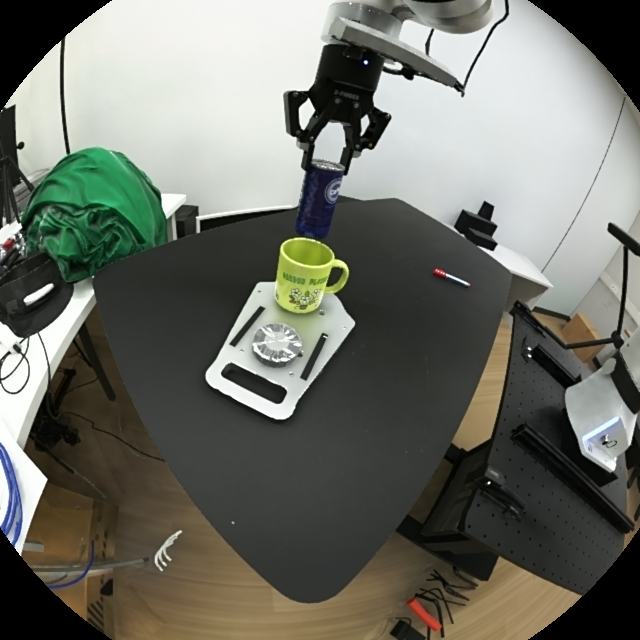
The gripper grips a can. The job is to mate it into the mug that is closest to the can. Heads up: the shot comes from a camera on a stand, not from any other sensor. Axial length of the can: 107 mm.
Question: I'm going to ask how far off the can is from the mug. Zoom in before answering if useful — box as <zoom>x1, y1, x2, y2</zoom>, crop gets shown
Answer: <zoom>210, 100, 400, 290</zoom>
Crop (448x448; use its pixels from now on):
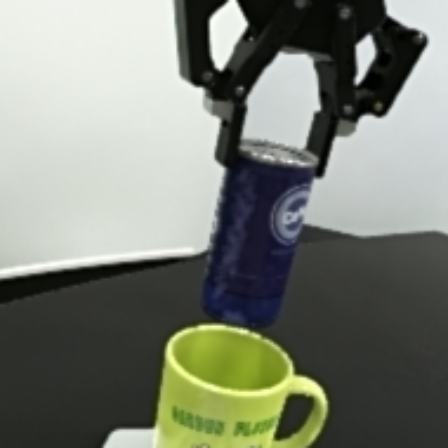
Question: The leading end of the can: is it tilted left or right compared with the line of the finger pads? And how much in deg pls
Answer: 0°
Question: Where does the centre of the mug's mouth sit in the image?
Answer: (230, 356)
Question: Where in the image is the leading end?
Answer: (239, 309)
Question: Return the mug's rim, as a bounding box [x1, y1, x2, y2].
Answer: [172, 327, 288, 390]
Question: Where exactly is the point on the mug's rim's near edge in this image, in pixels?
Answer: (223, 388)
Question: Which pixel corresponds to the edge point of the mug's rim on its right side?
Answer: (289, 370)
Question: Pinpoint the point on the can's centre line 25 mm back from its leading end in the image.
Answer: (246, 274)
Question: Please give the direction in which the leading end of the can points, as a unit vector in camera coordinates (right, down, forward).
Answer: [-0.20, 0.68, 0.70]
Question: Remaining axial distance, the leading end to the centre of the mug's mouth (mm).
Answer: 33.4 mm
